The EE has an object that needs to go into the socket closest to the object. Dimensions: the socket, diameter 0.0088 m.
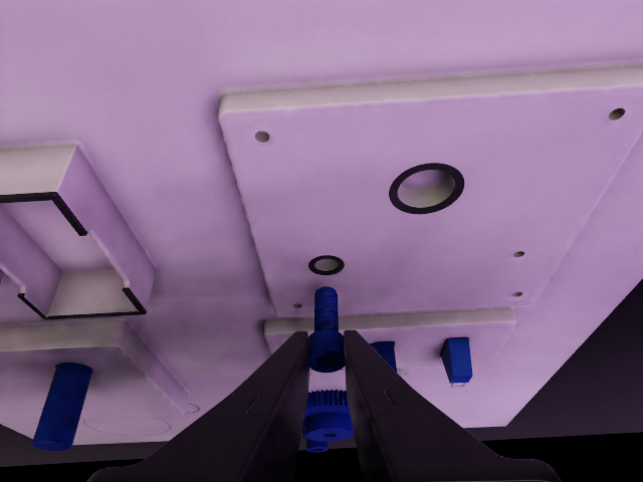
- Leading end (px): (326, 294)
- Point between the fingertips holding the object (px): (329, 339)
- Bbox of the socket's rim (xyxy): [314, 258, 338, 272]
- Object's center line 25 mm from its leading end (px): (326, 353)
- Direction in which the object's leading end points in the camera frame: [0.00, -0.66, 0.75]
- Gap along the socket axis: 9.9 mm
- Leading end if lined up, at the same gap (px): (327, 289)
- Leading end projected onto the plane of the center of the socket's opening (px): (325, 270)
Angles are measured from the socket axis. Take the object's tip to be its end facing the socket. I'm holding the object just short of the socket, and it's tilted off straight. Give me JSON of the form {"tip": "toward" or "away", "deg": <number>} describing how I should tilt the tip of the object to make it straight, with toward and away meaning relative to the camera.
{"tip": "toward", "deg": 11.7}
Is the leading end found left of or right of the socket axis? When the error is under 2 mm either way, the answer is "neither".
neither
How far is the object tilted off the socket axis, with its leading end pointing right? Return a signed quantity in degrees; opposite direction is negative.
1.4
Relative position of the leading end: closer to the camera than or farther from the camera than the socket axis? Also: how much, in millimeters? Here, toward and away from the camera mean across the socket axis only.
Farther, 3.5 mm
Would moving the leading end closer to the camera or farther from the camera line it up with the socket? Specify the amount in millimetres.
Closer, 3.5 mm
